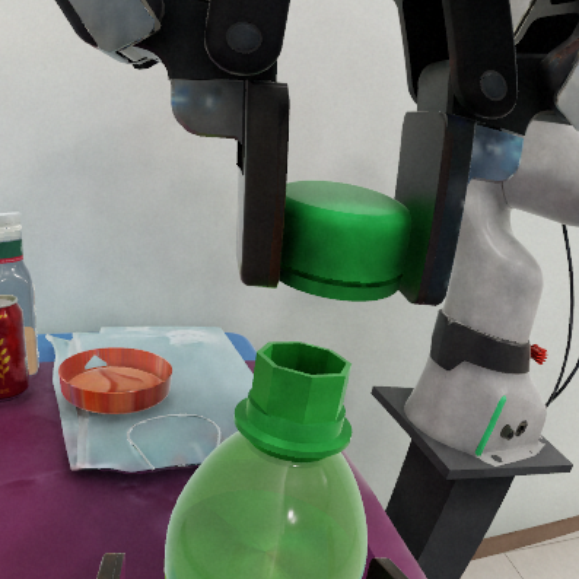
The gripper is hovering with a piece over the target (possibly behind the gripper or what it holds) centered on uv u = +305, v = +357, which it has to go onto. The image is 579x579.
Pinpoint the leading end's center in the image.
(332, 268)

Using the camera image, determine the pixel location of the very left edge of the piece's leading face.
(264, 258)

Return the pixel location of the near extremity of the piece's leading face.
(329, 299)

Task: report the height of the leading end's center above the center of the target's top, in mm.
25 mm

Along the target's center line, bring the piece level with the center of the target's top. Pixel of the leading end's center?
(315, 373)

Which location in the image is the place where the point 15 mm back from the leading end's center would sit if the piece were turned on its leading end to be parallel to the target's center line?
(341, 200)

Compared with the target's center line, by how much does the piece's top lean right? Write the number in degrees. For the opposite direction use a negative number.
-1

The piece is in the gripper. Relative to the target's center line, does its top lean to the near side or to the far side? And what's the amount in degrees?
near side, 14°

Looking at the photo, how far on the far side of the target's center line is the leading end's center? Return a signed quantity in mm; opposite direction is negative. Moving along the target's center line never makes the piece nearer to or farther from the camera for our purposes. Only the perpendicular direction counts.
-9
